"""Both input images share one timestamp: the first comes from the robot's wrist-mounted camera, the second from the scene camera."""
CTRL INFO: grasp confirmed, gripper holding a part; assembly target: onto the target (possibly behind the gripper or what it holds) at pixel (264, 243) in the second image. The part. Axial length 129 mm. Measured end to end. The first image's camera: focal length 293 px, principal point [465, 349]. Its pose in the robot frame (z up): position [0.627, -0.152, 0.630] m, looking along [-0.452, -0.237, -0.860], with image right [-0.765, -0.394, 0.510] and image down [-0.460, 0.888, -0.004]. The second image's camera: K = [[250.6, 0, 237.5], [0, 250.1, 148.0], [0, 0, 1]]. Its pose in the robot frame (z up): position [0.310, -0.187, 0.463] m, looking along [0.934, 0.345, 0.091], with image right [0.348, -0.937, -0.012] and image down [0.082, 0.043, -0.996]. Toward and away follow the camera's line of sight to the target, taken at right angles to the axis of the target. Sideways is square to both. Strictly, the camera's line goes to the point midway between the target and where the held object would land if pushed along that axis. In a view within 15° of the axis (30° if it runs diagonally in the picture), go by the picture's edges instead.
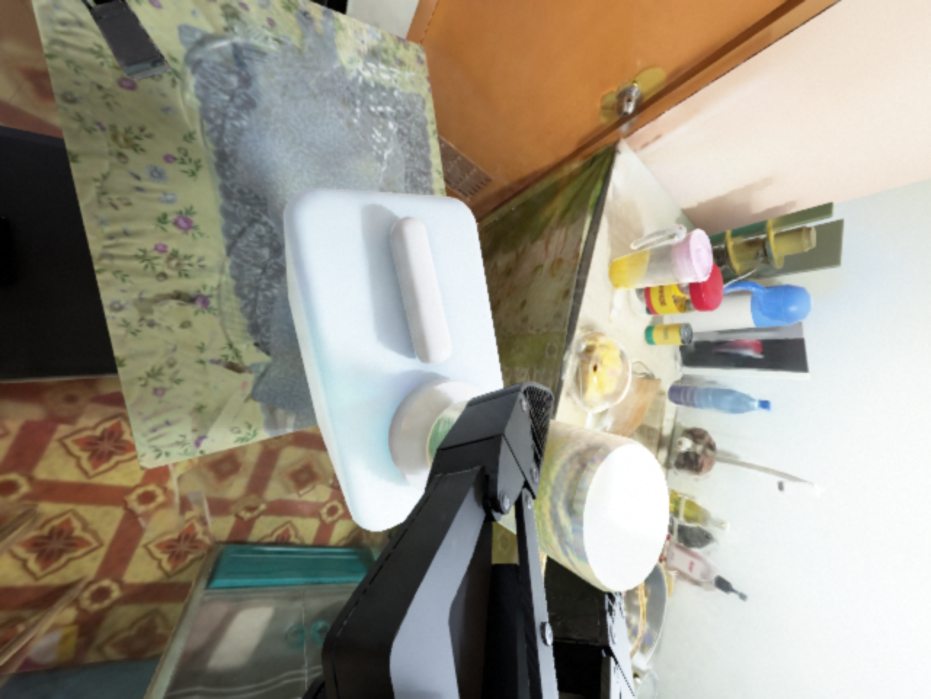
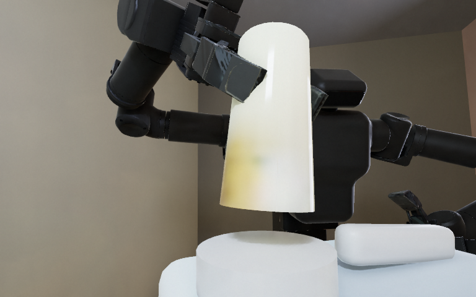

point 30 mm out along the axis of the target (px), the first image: [472, 449]
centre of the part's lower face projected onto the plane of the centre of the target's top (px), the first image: [452, 436]
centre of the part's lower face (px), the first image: [468, 445]
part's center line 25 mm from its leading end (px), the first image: [485, 452]
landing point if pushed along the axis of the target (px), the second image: [267, 243]
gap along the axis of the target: 25.7 mm

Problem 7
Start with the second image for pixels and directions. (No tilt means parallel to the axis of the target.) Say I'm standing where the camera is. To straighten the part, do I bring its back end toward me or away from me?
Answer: Toward

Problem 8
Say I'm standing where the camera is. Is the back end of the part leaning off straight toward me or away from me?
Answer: Away
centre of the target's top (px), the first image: [453, 438]

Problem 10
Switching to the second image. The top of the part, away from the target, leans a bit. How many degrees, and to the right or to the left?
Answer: 4° to the right

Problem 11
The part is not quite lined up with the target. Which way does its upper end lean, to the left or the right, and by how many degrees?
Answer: To the right, 4°

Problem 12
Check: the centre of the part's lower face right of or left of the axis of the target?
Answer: right

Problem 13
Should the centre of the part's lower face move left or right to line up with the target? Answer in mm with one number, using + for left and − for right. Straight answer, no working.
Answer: 1.7
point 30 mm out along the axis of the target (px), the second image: [263, 201]
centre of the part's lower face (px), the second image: [266, 206]

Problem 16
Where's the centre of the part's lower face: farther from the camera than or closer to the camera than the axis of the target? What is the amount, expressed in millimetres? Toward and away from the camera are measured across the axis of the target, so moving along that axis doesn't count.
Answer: 1.9 mm farther
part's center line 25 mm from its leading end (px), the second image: [267, 172]
